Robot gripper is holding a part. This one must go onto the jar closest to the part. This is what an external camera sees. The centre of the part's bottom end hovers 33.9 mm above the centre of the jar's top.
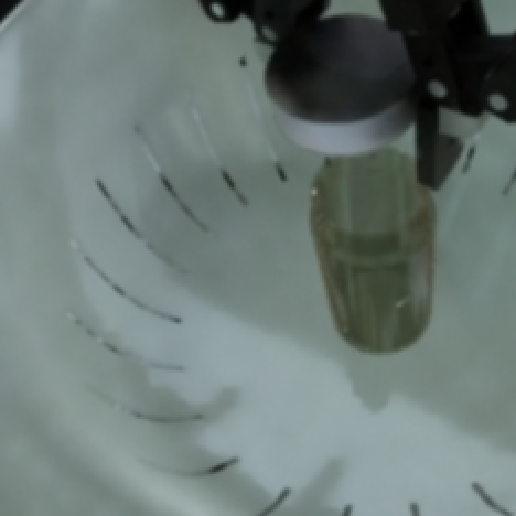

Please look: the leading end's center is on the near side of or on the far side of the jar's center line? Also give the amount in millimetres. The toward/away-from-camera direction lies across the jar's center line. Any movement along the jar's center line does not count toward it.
8.1 mm to the far side

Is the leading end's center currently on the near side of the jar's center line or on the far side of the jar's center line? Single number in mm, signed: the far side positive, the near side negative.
8.1
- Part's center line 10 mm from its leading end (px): [343, 72]

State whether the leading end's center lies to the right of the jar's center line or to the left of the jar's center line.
Left

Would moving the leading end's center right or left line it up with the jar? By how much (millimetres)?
4.0 mm right
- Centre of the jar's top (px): [370, 188]
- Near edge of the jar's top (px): [376, 238]
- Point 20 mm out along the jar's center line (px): [366, 147]
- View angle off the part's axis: 43.6 degrees

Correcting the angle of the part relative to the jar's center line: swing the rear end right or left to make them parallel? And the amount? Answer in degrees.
3.3 degrees right

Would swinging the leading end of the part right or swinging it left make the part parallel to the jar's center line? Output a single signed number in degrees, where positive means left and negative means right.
3.3

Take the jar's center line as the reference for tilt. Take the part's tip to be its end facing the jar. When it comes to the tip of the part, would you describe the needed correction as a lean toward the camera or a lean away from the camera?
Toward
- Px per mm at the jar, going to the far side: 2.5
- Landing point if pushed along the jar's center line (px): [356, 170]
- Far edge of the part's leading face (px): [343, 46]
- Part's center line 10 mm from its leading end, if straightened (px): [345, 71]
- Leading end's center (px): [347, 97]
